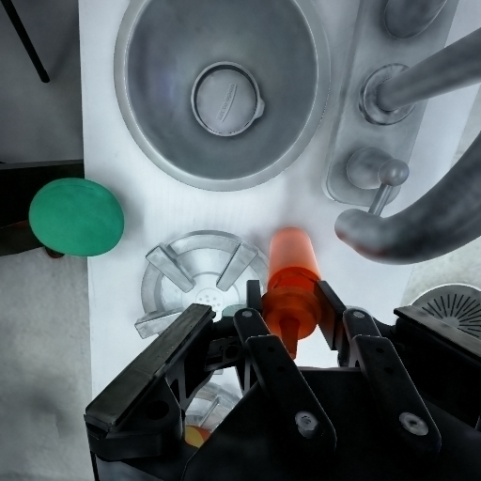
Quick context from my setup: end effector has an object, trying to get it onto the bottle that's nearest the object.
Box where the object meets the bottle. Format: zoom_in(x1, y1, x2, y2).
zoom_in(210, 220, 370, 380)
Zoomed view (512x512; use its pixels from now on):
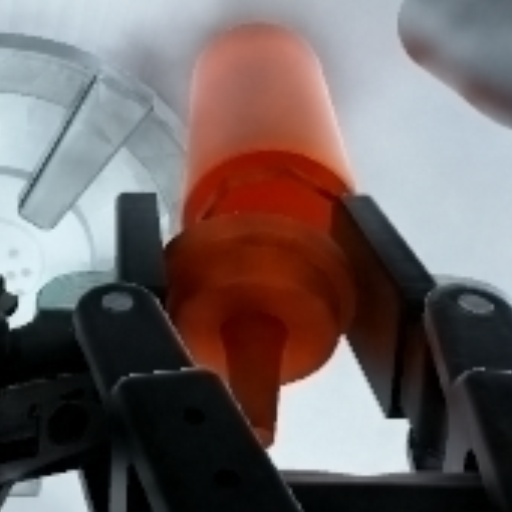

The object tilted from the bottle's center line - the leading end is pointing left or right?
right

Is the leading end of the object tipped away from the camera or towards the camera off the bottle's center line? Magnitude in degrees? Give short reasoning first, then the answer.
Leading end at (251, 283)
30 mm back along its center line: (265, 434)
If it were straight, that would be at (270, 393)
The difference has a component of 44.9 px away from the camera
At about 5.78 px/mm, that's 44.9 / 5.78 = 7.8 mm
Its tail end leans asin(7.8 / 30) = 15° that way, so its leading end points towards the camera
=> towards, 15°
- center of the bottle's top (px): (271, 239)
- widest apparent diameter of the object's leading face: 201 px
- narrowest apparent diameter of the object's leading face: 140 px
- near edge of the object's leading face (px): (232, 209)
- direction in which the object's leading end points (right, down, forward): [0.07, -0.54, 0.84]
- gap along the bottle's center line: 14.5 mm
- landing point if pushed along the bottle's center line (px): (243, 242)
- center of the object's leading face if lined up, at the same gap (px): (281, 279)
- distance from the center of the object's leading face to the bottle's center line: 5.3 mm
